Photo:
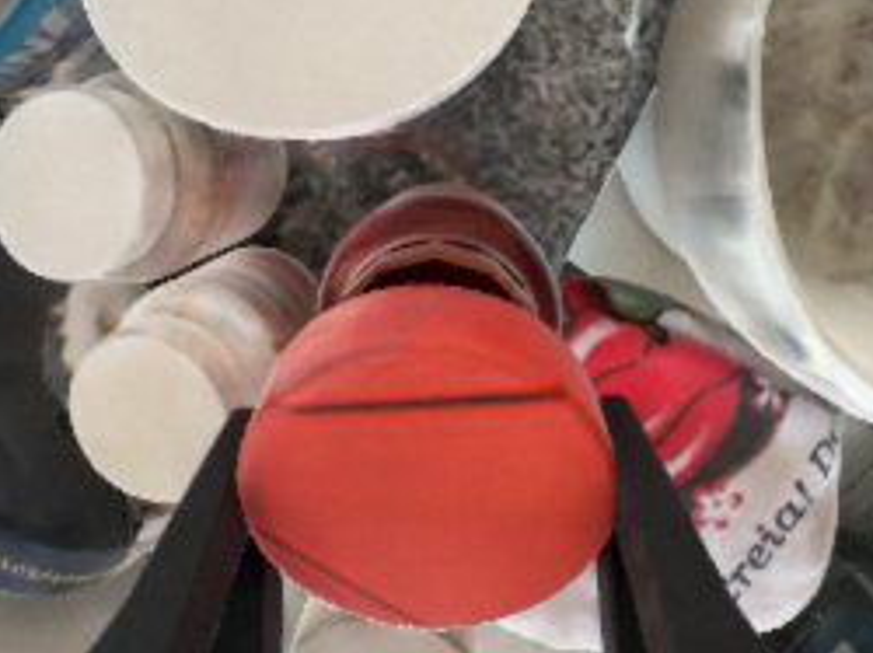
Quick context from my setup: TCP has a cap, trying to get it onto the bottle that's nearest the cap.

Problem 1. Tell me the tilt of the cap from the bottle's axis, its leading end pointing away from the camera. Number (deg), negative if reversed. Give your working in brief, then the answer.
Leading end at (429, 436)
10 mm back along its center line: (427, 484)
If it were straight, that would be at (427, 468)
The difference has a component of 17.3 px away from the camera
At about 7.07 px/mm, that's 17.3 / 7.07 = 2.4 mm
Its back end leans asin(2.4 / 10) = 14° that way, so its leading end points toward the camera
Answer: -14

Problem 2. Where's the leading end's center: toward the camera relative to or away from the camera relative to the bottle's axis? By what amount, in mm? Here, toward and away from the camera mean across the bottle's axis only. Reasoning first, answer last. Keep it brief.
Leading end at (429, 436), bottle at (433, 363)
Gap along the axis ≈ 32.2 mm
Pushed straight on, it lands at (435, 366)
Its miss has a component of 2.5 px away from the camera
Scale that way ≈ 5.26 px/mm
Offset = 2.5 / 5.26 = 0.5 mm
Answer: away, 0.5 mm

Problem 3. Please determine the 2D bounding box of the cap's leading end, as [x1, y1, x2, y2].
[264, 281, 598, 552]

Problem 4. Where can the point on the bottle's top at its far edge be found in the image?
(424, 464)

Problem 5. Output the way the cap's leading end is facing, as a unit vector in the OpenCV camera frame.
[0.02, -0.47, 0.88]

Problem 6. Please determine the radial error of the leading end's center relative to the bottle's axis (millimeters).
0.6 mm
